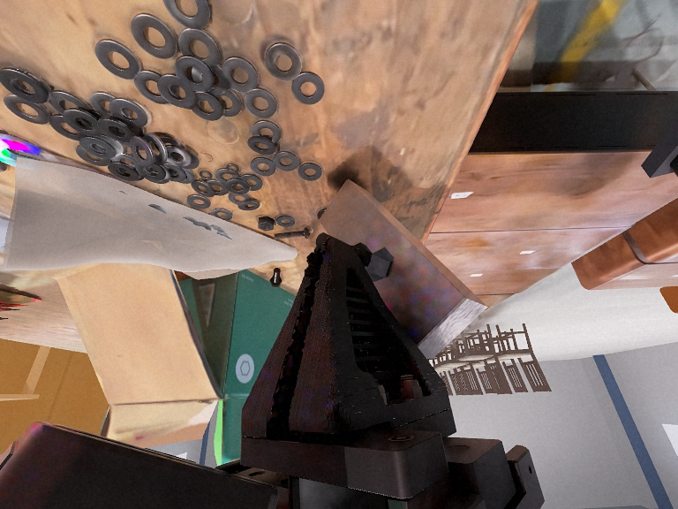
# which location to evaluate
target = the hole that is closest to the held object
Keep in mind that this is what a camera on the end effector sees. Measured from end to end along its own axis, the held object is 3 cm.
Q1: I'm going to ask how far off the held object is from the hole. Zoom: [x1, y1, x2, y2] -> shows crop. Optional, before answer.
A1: [290, 190, 420, 320]
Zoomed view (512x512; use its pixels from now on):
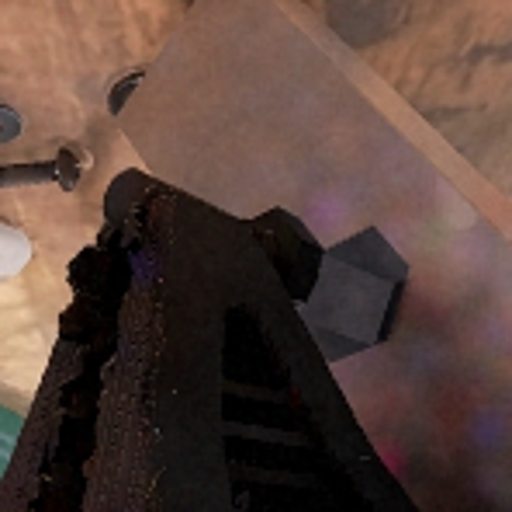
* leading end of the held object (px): (285, 271)
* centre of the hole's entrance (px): (351, 294)
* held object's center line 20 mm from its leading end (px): (180, 223)
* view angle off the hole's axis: 43 deg
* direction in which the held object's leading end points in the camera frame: [0.71, 0.31, 0.63]
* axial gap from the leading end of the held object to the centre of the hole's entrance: 11.7 mm
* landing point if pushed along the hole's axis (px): (340, 293)
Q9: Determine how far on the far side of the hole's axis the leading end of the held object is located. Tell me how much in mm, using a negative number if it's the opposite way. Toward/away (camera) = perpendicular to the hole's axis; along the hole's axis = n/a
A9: 2.0
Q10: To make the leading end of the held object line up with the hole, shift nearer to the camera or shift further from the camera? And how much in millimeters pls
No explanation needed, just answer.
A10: 2.0 mm nearer
